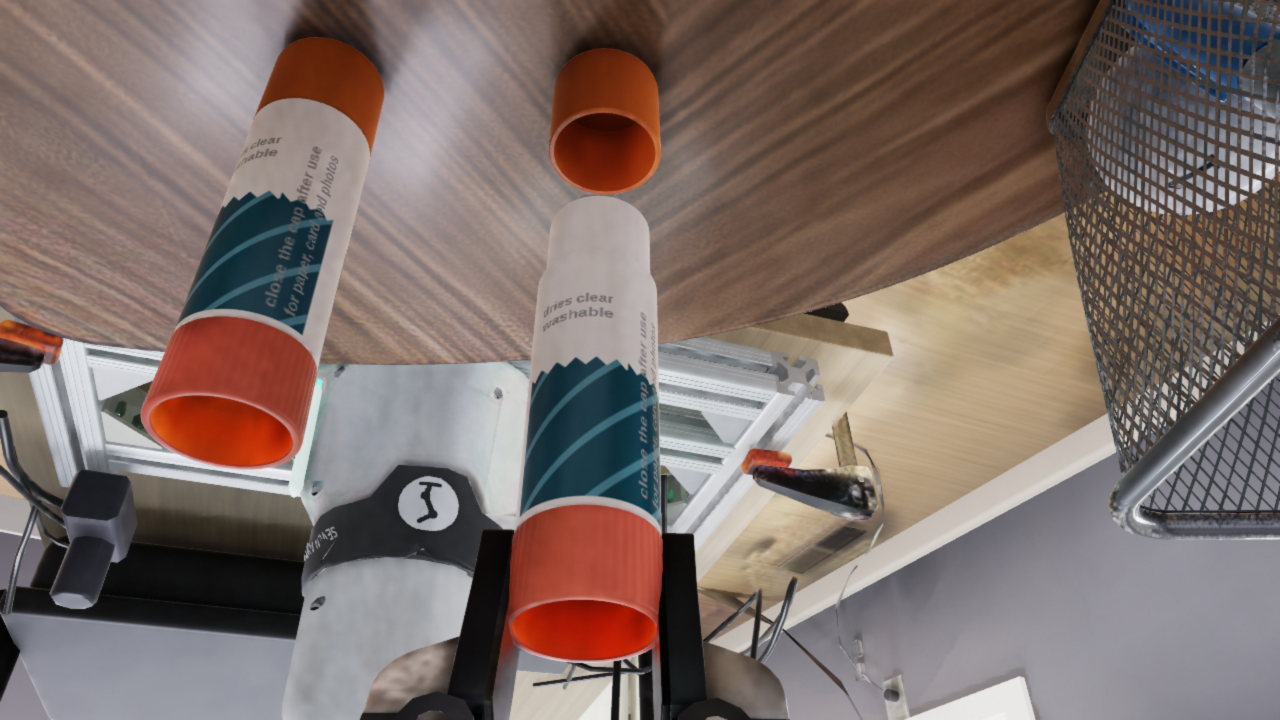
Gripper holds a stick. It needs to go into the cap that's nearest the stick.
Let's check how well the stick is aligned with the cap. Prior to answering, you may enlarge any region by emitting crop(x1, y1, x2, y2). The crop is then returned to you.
crop(360, 0, 1010, 650)
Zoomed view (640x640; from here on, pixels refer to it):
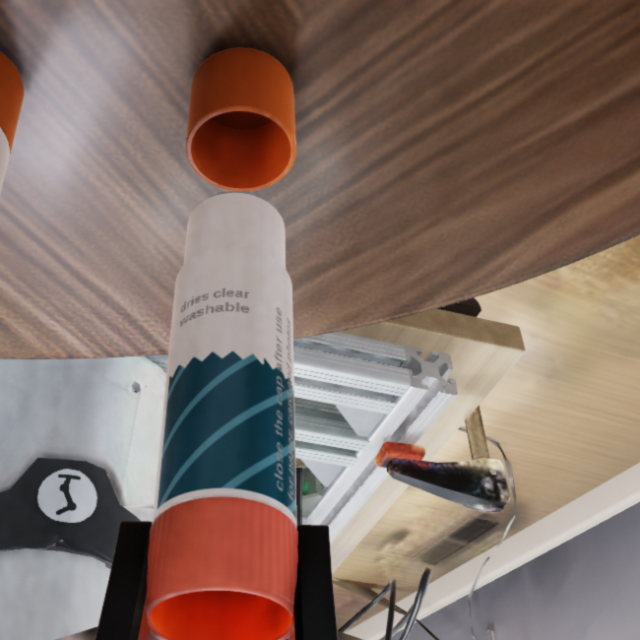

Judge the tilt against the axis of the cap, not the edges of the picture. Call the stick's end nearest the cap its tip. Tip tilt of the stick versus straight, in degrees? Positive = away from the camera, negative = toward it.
+4°

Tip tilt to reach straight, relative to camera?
4° toward the camera.

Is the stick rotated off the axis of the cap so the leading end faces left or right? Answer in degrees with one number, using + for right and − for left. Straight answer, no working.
1

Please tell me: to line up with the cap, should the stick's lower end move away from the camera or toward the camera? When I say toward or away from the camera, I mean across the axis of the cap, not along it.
toward
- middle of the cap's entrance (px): (241, 151)
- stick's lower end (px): (236, 219)
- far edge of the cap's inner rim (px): (240, 188)
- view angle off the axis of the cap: 41°
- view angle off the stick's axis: 41°
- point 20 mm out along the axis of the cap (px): (239, 211)
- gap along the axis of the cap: 11.2 mm
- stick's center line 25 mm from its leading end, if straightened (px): (234, 299)
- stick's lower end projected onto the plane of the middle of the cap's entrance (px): (237, 187)
